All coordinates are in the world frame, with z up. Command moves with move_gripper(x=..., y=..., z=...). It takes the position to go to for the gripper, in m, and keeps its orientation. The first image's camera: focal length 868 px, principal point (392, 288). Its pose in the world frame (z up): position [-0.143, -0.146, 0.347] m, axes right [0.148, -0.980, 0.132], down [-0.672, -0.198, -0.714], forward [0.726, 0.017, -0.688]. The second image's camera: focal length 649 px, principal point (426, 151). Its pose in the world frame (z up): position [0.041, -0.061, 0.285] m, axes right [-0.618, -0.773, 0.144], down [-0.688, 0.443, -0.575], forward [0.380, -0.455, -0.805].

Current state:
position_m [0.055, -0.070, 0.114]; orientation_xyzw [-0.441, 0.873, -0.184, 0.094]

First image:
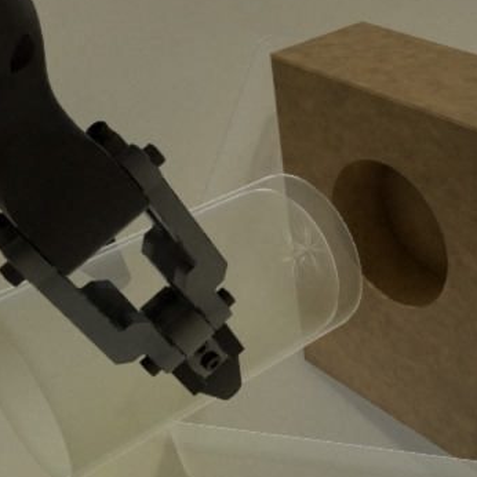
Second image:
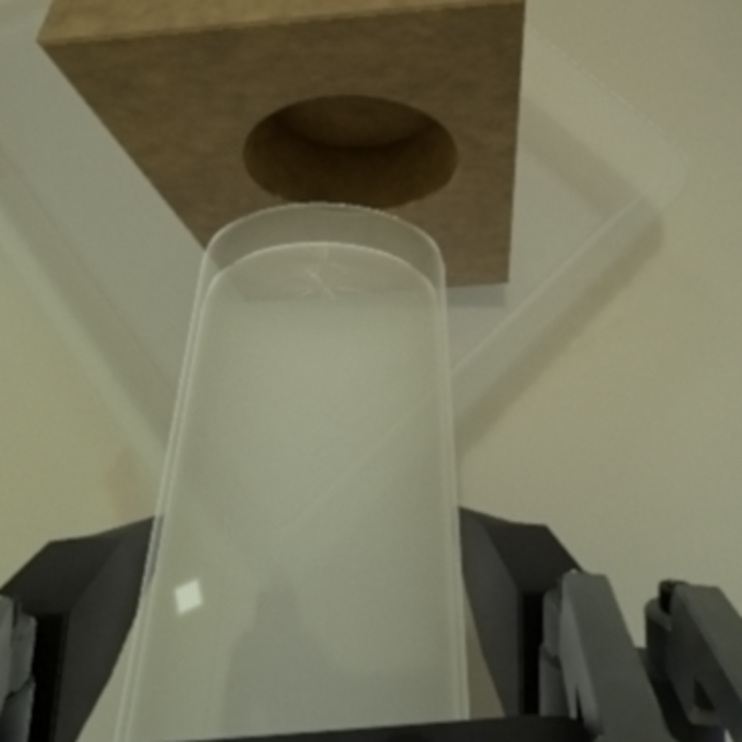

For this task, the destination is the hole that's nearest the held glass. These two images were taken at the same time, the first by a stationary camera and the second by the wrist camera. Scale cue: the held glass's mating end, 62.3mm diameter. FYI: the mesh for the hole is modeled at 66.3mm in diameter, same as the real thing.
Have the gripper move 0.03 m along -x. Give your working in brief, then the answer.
Now at [0.055, -0.070, 0.114]
Move by [-0.030, 0.000, 0.000]
x: 0.055 - 0.030 = 0.025
y: -0.070 + 0.000 = -0.070
z: 0.114 + 0.000 = 0.114
=> move_gripper(x=0.025, y=-0.070, z=0.114)

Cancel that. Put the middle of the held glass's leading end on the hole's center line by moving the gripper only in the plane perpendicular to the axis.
move_gripper(x=0.051, y=-0.075, z=0.105)
